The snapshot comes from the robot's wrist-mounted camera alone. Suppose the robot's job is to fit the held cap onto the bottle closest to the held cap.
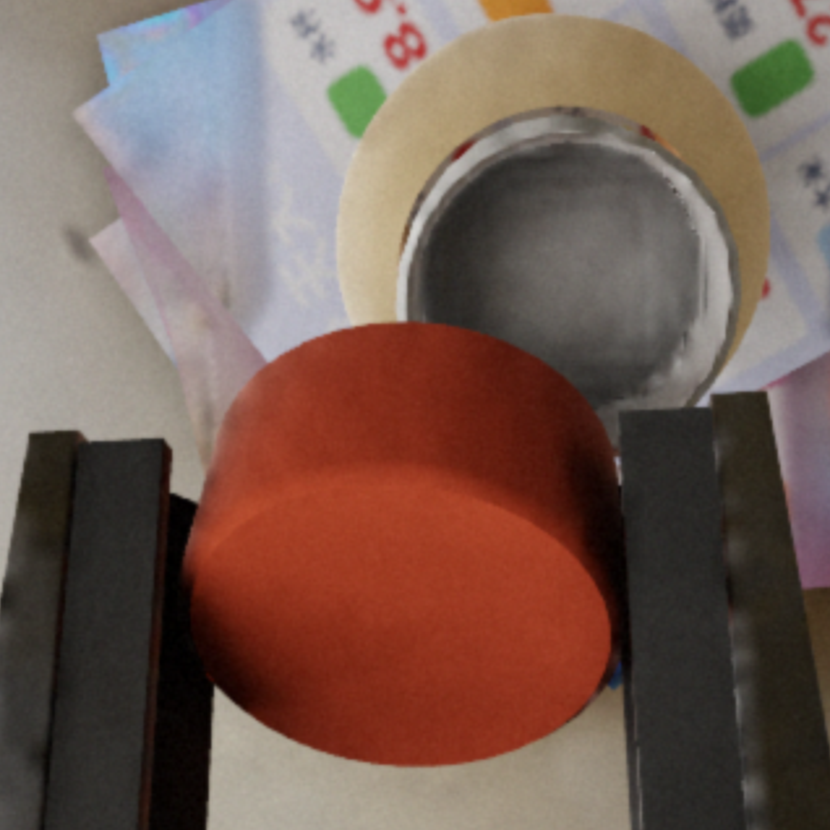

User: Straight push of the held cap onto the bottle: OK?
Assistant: No. Tilt the held cap's back end 24° up in the image, pivoting on its leading end. Shift the held cap 15.2 mm right and 16.3 mm up in the image. Then push it straight on.
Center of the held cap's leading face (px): (413, 490)
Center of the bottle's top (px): (567, 302)
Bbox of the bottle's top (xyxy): [397, 123, 740, 465]
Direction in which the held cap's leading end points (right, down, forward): [0.08, -0.70, 0.71]
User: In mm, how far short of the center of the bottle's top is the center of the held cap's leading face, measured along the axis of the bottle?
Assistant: Can't tell exactly from nearly end-on: probably 11 to 26 mm. A side view would settle it.
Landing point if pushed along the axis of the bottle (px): (421, 449)
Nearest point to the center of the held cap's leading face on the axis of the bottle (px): (576, 328)
